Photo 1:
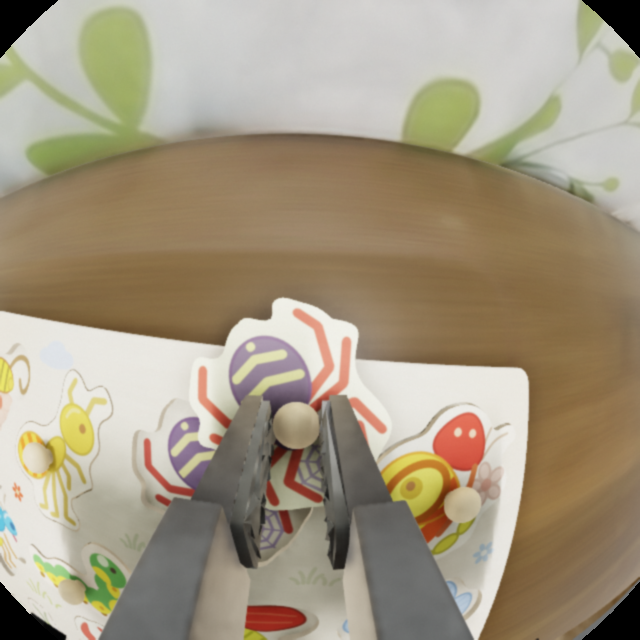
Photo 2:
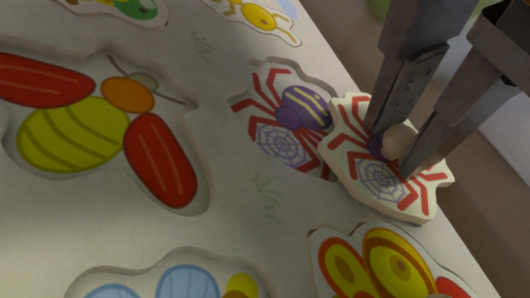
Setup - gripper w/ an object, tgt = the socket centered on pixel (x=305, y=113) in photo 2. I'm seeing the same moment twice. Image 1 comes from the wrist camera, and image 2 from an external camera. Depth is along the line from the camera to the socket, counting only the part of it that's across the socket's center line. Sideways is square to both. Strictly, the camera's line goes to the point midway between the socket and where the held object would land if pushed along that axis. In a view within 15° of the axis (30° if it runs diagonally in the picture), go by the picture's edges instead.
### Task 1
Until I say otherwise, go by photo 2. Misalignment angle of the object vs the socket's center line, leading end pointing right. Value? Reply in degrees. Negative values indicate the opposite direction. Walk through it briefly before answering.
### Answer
Leading end at (385, 154)
10 mm back along its center line: (401, 138)
If it were straight, that would be at (403, 138)
The difference has a component of 1.3 px left
At about 2.73 px/mm, that's 1.3 / 2.73 = 0.5 mm
Its back end leans asin(0.5 / 10) = 3° that way, so its leading end points right
Answer: 3

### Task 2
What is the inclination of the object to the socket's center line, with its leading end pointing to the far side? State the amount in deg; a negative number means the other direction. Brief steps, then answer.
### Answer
Leading end at (385, 154)
10 mm back along its center line: (401, 138)
If it were straight, that would be at (403, 138)
The difference has a component of 0.5 px to the near side
At about 1.19 px/mm, that's 0.5 / 1.19 = 0.4 mm
Its back end leans asin(0.4 / 10) = 2° that way, so its leading end points to the far side
Answer: 2

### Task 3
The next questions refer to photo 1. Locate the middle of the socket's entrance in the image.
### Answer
(217, 484)

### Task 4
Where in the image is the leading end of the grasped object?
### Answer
(291, 407)

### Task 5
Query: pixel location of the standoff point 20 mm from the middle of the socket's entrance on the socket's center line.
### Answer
(197, 505)

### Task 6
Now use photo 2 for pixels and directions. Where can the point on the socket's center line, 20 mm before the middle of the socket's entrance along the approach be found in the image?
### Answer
(337, 75)

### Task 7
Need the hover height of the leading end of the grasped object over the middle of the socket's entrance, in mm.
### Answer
2.3

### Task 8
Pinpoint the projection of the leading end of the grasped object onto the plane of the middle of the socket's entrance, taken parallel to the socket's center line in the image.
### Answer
(381, 158)

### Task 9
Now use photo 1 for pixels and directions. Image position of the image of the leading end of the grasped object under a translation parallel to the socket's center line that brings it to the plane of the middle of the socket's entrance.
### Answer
(291, 407)
